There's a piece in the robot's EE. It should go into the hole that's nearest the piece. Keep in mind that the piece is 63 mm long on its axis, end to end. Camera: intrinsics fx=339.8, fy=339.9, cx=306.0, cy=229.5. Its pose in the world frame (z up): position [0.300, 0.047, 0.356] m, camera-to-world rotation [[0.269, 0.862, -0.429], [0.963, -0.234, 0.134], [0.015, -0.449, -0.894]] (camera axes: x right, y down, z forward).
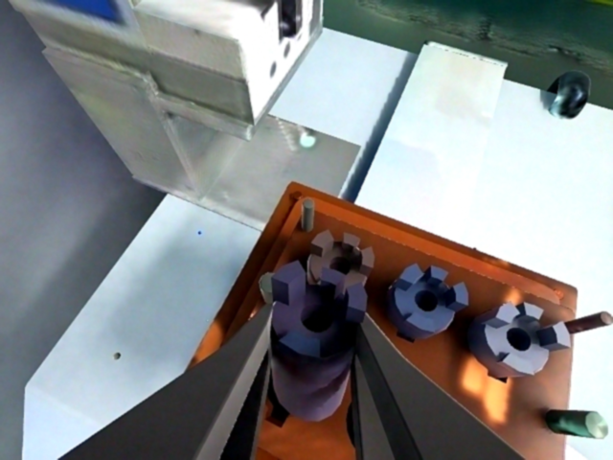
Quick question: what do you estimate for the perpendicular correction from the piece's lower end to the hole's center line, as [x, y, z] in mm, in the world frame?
[-2.8, -8.2, 0.0]

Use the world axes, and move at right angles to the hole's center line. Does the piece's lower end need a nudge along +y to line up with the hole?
No

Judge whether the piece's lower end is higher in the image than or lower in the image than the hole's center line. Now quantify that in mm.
0.5 mm lower

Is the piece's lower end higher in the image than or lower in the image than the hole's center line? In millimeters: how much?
0.5 mm lower

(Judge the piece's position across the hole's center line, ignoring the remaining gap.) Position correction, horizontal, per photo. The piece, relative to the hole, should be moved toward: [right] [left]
Left

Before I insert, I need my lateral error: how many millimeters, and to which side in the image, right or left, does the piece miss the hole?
8.7 mm, right

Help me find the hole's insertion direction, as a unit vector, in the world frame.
[0.00, 0.00, -1.00]

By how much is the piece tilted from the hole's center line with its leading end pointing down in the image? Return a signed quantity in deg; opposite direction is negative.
20

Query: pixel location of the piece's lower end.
[309, 384]

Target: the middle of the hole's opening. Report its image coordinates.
[289, 384]

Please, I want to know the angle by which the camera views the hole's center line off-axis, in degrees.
3

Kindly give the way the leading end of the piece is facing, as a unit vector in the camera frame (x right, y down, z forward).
[-0.02, 0.72, 0.69]

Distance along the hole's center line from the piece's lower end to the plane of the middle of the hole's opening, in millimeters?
Can't tell exactly when looking along the axis: about 0 to 14 mm. A side view would help.

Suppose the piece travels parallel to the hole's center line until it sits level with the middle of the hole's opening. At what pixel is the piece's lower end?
[308, 385]

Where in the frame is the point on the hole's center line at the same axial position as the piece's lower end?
[288, 383]

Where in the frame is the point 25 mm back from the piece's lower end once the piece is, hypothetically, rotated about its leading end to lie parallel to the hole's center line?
[310, 381]
